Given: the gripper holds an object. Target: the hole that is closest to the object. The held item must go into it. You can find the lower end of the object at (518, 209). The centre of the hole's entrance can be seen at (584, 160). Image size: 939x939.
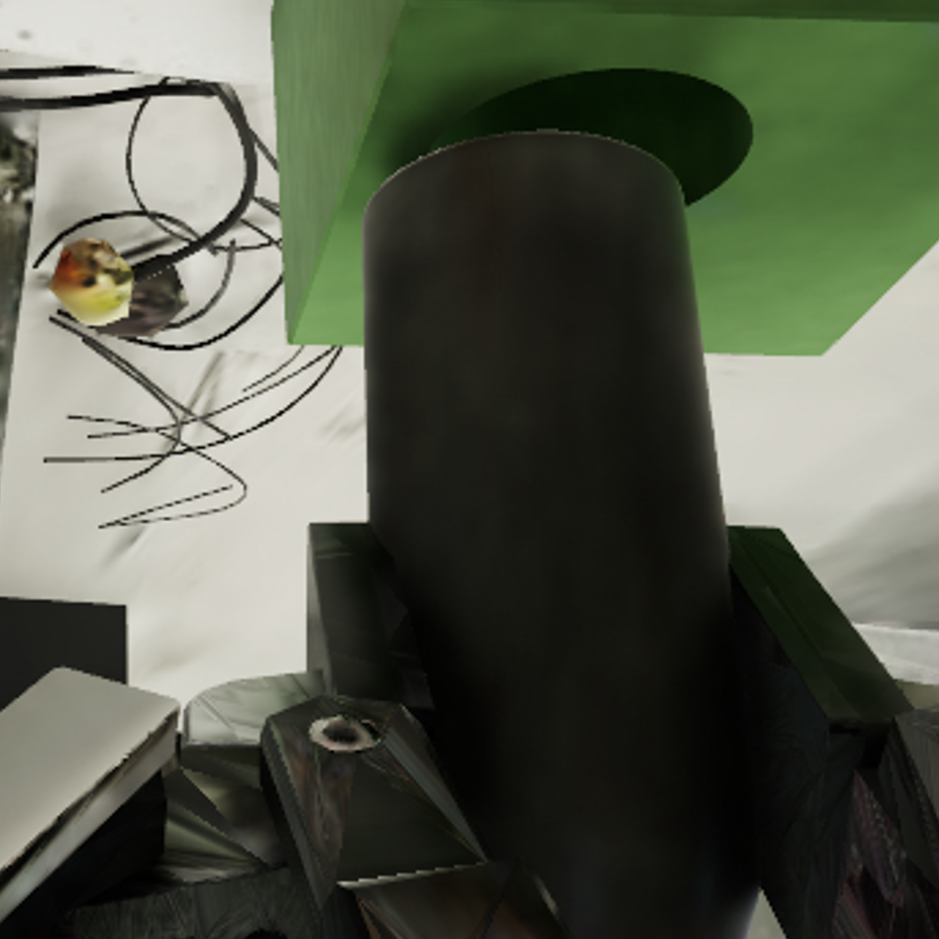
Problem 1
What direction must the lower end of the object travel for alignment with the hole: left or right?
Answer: right

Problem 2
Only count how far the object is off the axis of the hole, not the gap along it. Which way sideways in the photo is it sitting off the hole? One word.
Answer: left

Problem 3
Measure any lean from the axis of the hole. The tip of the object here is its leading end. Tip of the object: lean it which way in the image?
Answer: Left

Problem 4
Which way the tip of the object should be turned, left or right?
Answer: It should be turned to the left.

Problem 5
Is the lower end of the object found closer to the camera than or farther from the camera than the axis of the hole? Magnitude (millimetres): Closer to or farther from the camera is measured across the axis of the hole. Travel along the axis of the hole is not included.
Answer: 3.2 mm closer

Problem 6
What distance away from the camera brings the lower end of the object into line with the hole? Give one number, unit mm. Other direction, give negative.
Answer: 3.2

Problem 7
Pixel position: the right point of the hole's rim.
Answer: (753, 135)

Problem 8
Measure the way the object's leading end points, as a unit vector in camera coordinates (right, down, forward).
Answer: [0.03, -0.91, 0.40]

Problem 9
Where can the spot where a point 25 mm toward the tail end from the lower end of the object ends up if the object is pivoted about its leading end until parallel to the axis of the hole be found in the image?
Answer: (544, 438)

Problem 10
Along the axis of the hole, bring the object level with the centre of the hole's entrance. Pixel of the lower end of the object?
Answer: (512, 155)

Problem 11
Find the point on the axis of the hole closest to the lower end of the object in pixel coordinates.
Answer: (591, 215)
